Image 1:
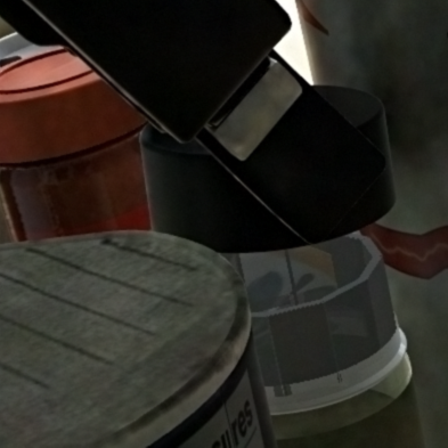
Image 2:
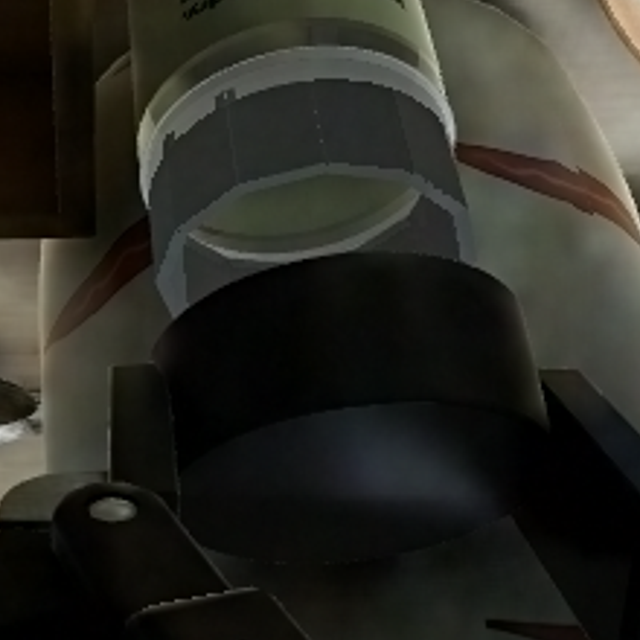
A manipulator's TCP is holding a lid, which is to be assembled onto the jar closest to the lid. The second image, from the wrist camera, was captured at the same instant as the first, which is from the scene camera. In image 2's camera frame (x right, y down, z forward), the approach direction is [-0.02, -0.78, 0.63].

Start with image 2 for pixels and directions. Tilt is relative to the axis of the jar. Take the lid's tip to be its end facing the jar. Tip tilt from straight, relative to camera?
4° toward the camera.
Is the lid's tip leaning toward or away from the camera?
It's leaning toward the camera.
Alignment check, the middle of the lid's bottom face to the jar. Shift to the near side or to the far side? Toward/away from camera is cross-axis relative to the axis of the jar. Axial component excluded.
Near side
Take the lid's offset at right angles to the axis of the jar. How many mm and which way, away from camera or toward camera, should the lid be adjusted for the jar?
2.5 mm toward the camera.
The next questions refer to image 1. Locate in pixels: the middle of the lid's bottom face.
[273, 210]
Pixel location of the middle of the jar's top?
[275, 269]
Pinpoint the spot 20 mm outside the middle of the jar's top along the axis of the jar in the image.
[255, 179]
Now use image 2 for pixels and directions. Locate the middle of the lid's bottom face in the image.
[332, 356]
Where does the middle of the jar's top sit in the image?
[316, 273]
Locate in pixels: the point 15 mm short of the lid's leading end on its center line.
[349, 458]
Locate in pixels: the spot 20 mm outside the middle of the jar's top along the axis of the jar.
[337, 395]
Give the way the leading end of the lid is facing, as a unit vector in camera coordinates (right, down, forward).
[-0.03, -0.82, 0.57]
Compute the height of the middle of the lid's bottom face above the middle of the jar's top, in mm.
12.2
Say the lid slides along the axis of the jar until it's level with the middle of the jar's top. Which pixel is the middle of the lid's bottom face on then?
[319, 283]
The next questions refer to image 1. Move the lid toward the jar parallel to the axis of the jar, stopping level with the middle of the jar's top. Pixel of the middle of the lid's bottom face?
[284, 264]
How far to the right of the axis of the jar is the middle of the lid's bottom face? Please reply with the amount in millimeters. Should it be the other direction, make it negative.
2.1
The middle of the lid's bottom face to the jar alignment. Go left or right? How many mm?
2.1 mm left
